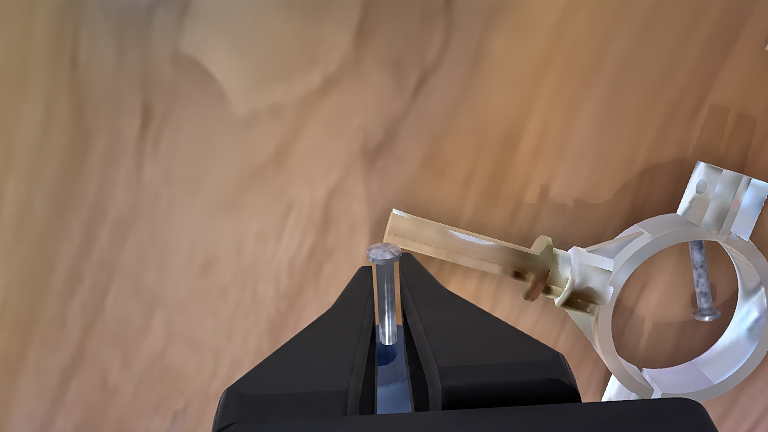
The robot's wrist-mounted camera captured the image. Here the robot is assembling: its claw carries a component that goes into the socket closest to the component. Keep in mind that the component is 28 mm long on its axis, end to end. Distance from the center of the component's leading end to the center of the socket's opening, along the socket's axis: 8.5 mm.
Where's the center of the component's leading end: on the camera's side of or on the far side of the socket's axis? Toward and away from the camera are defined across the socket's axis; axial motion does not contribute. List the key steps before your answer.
Leading end at (388, 339), socket at (381, 353)
Gap along the axis ≈ 8.5 mm
Pushed straight in, it lands at (393, 361)
Its miss has a component of 10.9 px towards the camera
Scale that way ≈ 2.76 px/mm
Offset = 10.9 / 2.76 = 3.9 mm
=> camera's side
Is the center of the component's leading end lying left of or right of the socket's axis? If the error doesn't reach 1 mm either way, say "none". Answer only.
right
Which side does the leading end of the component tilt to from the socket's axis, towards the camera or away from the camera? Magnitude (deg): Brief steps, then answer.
Leading end at (388, 339)
20 mm back along its center line: (385, 273)
If it were straight, that would be at (374, 282)
The difference has a component of 7.7 px away from the camera
At about 2.66 px/mm, that's 7.7 / 2.66 = 2.9 mm
Its tail end leans asin(2.9 / 20) = 8° that way, so its leading end points towards the camera
=> towards, 8 degrees
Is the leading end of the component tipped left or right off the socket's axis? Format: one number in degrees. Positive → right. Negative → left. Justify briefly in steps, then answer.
Leading end at (388, 339)
20 mm back along its center line: (385, 273)
If it were straight, that would be at (374, 282)
The difference has a component of 12.4 px right
At about 4.08 px/mm, that's 12.4 / 4.08 = 3.0 mm
Its tail end leans asin(3.0 / 20) = 9° that way, so its leading end points left
=> -9
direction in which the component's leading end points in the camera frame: [0.04, 0.89, 0.45]
